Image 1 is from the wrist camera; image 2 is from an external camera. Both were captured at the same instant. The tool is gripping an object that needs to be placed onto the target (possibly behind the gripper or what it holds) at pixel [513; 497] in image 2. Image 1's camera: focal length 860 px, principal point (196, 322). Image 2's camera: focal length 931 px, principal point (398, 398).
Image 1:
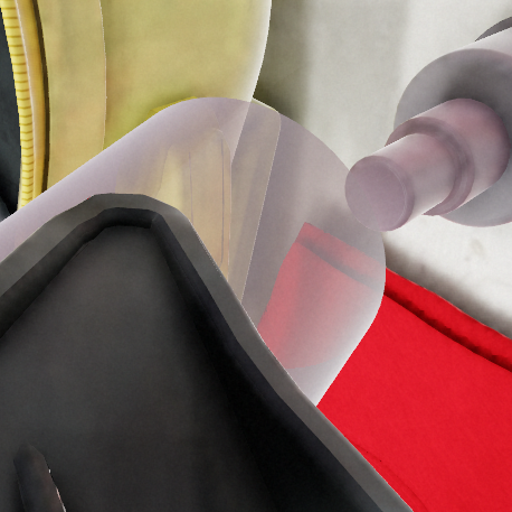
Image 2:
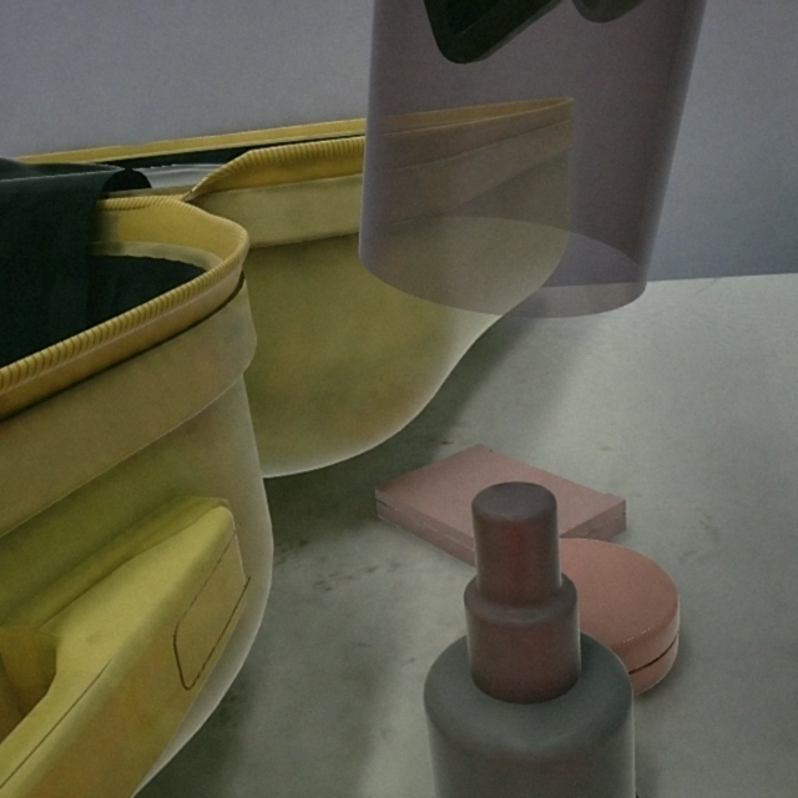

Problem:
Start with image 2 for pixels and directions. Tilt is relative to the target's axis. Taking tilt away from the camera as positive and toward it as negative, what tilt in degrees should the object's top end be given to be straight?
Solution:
+7°

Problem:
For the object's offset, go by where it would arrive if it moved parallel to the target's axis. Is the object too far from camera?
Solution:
Yes

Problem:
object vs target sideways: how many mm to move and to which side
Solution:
1 mm, left

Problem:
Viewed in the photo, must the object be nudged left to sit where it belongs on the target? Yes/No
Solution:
Yes

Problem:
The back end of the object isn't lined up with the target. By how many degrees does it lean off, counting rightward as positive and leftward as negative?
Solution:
+11°
